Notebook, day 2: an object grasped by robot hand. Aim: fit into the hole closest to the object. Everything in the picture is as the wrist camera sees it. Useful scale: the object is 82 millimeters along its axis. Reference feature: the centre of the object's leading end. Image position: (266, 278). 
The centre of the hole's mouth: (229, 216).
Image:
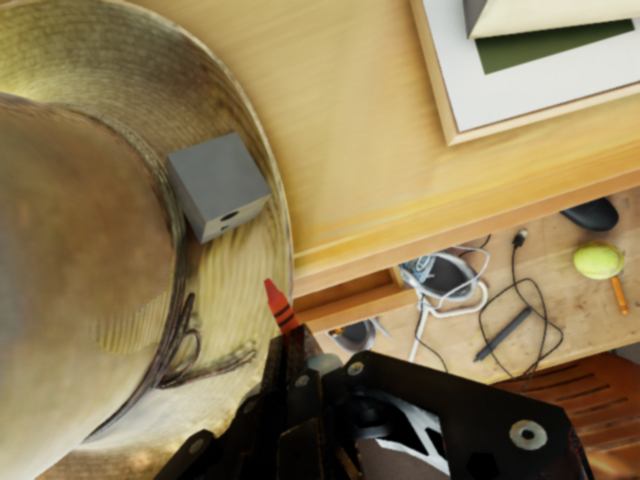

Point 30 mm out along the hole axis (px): (261, 270)
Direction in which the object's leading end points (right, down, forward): [-0.46, -0.88, 0.11]
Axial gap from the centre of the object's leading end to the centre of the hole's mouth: 34.8 mm
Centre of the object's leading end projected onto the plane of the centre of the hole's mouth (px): (229, 215)
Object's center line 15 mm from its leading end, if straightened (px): (282, 306)

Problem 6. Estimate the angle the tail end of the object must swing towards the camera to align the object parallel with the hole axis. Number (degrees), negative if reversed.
-4
